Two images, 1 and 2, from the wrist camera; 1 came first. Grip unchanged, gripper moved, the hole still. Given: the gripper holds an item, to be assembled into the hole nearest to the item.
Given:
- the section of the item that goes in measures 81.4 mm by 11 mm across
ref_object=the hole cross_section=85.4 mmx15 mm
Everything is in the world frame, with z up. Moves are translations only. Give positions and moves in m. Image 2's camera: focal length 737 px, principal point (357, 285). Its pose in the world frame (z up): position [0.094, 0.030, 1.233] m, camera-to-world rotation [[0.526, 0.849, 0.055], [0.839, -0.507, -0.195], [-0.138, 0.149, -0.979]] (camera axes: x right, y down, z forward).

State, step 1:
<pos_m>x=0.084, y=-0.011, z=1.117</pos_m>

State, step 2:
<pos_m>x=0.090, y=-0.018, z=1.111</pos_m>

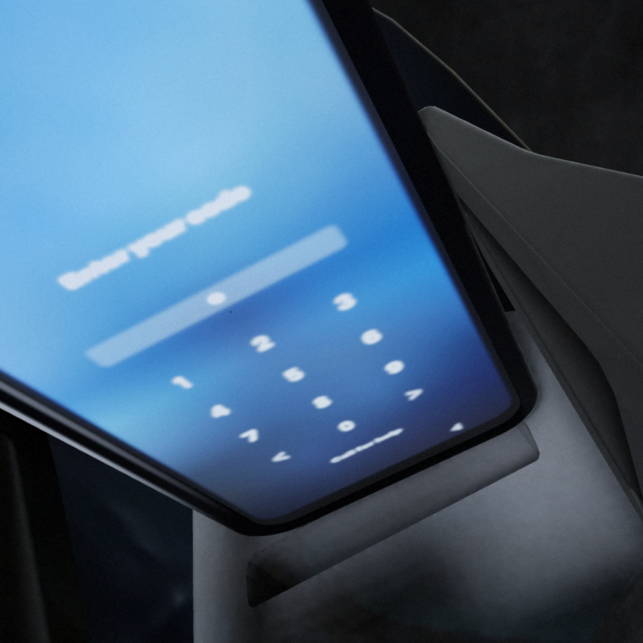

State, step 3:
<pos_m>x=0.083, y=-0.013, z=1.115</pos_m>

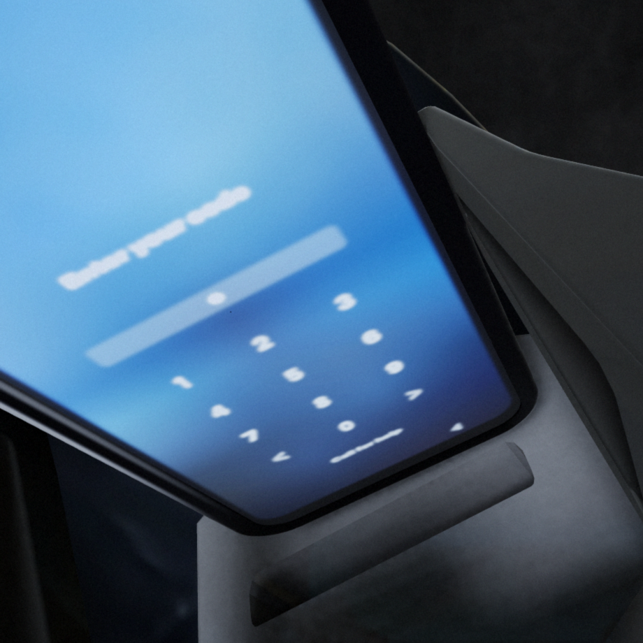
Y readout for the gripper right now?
-0.013
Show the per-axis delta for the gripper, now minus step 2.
x=-0.007, y=0.005, z=0.004
